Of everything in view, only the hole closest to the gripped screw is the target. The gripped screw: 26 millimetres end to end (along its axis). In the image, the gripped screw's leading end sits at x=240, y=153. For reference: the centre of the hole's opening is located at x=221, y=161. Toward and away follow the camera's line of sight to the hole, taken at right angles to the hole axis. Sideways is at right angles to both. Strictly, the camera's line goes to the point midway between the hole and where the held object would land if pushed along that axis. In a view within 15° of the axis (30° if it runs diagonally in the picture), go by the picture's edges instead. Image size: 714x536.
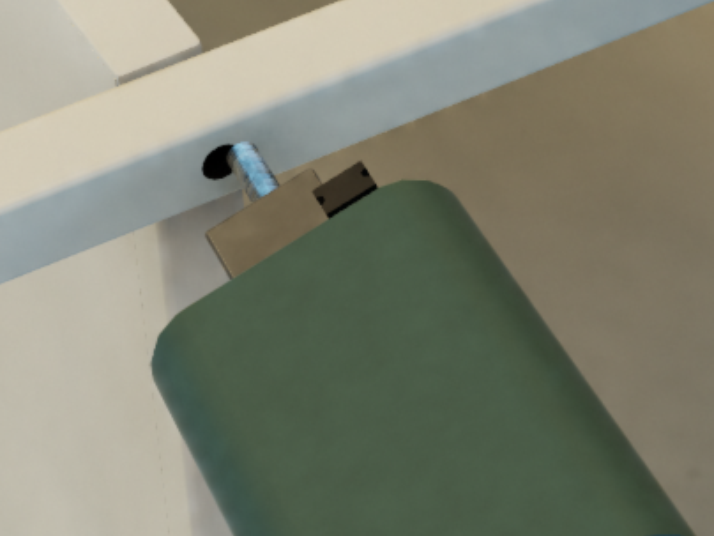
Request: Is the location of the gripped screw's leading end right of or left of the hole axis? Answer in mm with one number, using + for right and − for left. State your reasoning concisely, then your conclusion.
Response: Leading end at x=240, y=153, hole at x=221, y=161
Gap along the axis ≈ 0.6 mm
Pushed straight in, it lands at x=238, y=150
Its miss has a component of 20.4 px right
Scale that way ≈ 6.92 px/mm
Offset = 20.4 / 6.92 = 2.9 mm
=> 2.9
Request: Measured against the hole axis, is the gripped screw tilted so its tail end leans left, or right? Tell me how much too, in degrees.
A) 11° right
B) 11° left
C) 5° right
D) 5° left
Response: D
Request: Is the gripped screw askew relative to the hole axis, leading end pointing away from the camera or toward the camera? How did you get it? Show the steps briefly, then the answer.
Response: If it were straight, the gripped screw would be seen about 49° from end-on
It's seen about 41° from end-on
Its tail end leans 49 - 41 = 8° toward the camera, so its leading end points away from the camera
=> away
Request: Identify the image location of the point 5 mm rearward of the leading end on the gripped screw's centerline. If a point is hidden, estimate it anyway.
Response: x=252, y=172
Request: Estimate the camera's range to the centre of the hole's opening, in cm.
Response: 74.6 cm
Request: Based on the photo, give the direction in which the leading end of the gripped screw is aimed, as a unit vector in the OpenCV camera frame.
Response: [-0.38, -0.56, 0.74]
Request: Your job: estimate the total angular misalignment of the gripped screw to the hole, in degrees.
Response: 9
